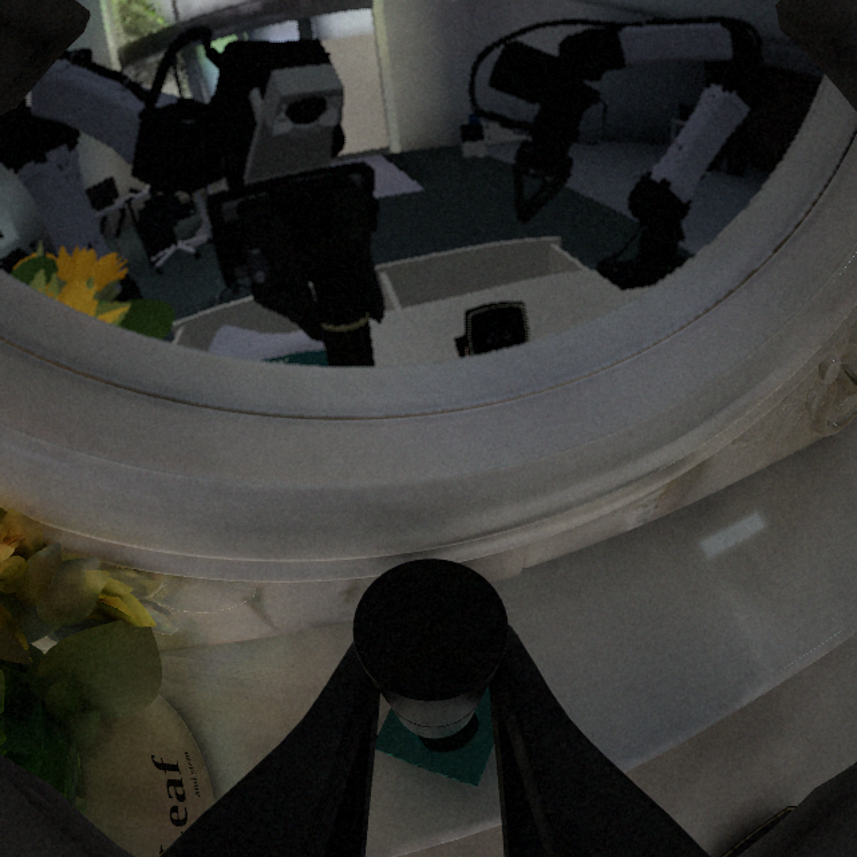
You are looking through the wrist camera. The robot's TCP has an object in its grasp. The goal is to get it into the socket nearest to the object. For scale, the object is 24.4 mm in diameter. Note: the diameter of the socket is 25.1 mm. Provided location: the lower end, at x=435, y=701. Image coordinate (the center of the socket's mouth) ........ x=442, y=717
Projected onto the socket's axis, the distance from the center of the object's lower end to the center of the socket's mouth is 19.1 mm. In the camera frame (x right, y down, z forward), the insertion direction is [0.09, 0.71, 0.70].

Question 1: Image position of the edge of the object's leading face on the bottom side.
x=435, y=738
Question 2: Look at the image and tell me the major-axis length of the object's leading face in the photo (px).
80 px
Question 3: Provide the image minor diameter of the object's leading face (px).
74 px
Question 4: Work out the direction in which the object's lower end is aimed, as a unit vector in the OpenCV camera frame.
[0.02, 0.71, 0.70]
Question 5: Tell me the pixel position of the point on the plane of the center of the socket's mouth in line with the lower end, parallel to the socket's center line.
x=439, y=709
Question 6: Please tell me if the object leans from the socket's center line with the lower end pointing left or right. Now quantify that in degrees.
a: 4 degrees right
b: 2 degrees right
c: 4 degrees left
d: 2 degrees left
c
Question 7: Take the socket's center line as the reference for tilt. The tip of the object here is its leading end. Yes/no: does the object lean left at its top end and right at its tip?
no
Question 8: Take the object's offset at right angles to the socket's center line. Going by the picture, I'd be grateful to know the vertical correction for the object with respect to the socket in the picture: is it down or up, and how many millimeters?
Down, 3.2 mm
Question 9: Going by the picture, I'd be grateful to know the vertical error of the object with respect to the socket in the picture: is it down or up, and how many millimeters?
Up, 3.2 mm
